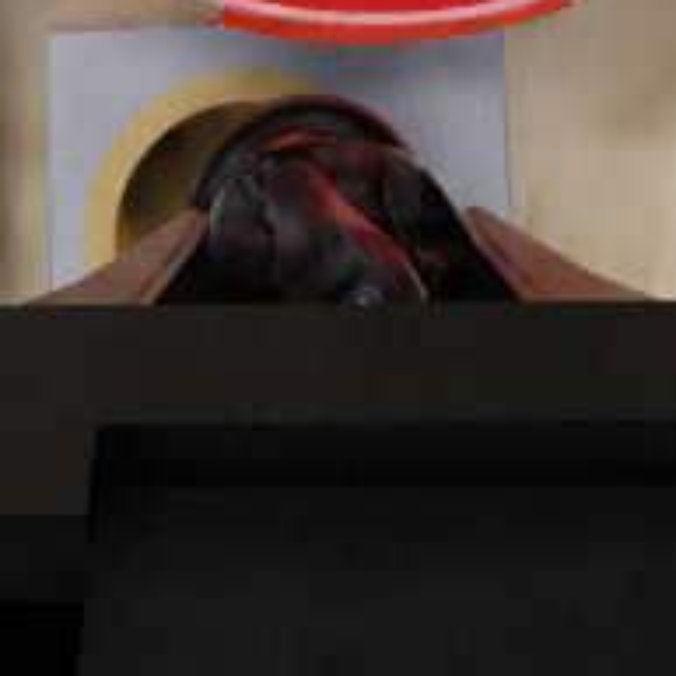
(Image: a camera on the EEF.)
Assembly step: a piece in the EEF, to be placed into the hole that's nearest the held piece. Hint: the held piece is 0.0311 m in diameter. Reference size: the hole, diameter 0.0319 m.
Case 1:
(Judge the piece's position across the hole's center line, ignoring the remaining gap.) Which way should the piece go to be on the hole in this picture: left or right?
left
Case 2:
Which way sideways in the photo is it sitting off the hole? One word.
right
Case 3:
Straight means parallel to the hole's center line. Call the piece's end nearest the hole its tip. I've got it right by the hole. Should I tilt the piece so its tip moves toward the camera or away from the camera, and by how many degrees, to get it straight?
Tip toward the camera, 12.7°
